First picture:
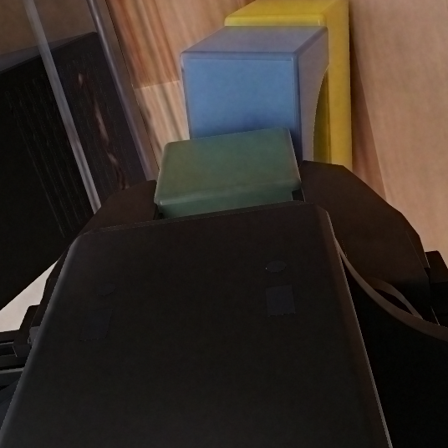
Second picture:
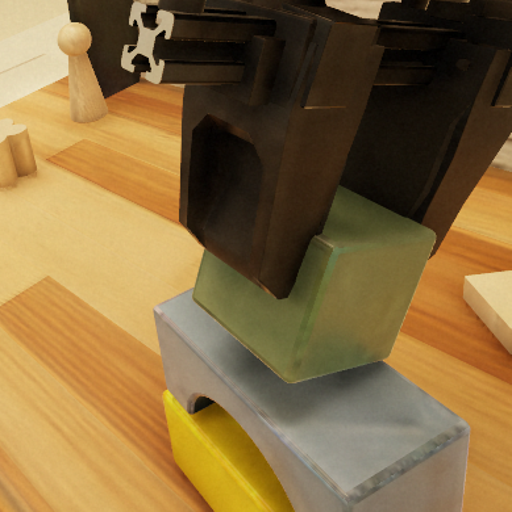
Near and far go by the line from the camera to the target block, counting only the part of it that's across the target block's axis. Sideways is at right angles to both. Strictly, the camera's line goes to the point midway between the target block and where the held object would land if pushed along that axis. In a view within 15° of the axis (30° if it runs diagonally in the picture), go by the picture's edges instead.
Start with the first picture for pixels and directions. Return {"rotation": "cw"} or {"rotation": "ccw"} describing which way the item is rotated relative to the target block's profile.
{"rotation": "ccw"}

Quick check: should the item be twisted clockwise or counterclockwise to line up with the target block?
clockwise

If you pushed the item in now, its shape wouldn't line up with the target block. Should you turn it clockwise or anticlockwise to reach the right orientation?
Turn it clockwise.

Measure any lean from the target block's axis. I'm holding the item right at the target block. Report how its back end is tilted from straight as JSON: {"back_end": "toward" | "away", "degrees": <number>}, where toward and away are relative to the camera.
{"back_end": "toward", "degrees": 13}

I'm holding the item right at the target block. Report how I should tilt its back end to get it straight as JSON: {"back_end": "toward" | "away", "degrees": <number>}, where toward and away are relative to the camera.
{"back_end": "away", "degrees": 13}

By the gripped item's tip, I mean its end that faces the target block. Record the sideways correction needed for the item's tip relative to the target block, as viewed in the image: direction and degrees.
Right, 18°

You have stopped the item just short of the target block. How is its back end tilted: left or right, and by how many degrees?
Right, 18°
